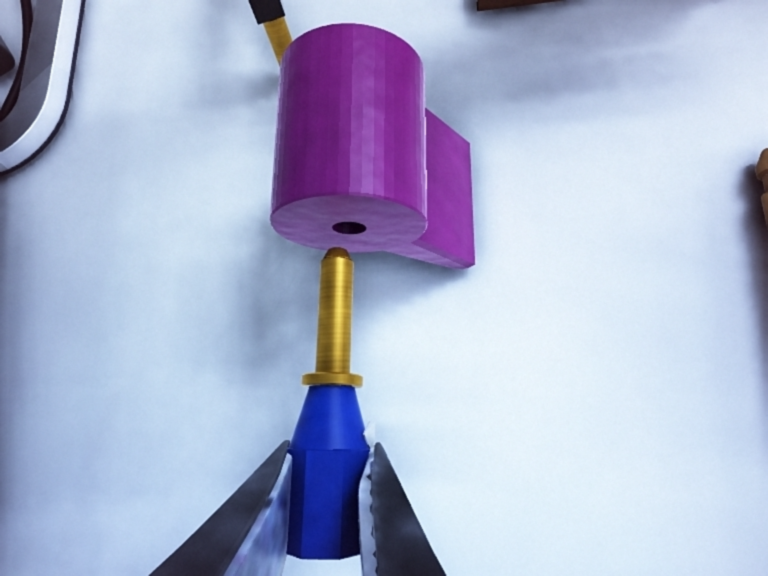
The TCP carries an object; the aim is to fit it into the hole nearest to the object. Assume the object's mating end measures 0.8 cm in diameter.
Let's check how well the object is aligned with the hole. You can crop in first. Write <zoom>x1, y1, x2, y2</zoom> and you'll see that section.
<zoom>270, 170, 480, 380</zoom>
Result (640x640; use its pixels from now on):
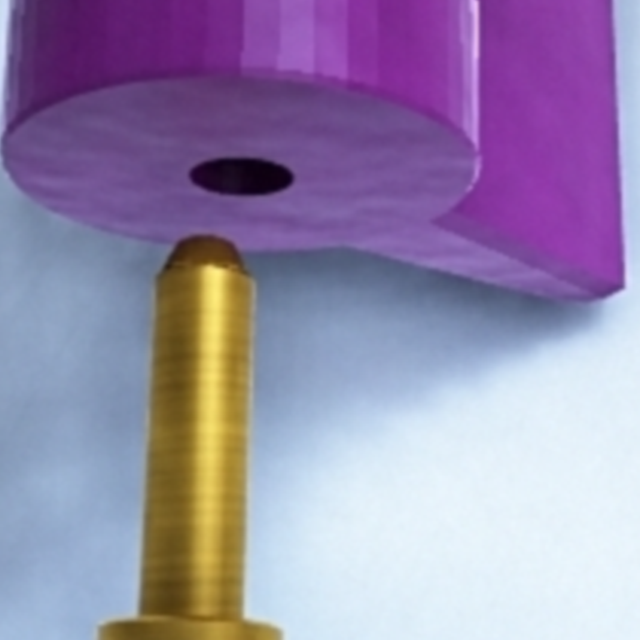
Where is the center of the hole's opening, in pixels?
[241, 177]
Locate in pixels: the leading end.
[206, 243]
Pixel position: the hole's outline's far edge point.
[240, 195]
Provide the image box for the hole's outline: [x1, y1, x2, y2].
[189, 157, 293, 195]
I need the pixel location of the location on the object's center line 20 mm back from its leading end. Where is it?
[196, 488]
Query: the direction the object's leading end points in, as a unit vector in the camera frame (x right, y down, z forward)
[0.01, -0.96, 0.27]
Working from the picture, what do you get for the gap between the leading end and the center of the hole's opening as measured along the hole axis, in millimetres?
6.5
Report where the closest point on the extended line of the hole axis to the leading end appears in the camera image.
[239, 251]
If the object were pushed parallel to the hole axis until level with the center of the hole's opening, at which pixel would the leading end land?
[208, 168]
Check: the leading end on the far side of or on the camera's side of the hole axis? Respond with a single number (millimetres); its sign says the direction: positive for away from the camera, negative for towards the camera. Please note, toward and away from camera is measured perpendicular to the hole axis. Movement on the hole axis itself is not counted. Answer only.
-1.8
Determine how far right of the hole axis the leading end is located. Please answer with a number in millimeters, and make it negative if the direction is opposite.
-2.7
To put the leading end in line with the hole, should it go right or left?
Right
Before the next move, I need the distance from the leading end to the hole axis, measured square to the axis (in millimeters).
3.3
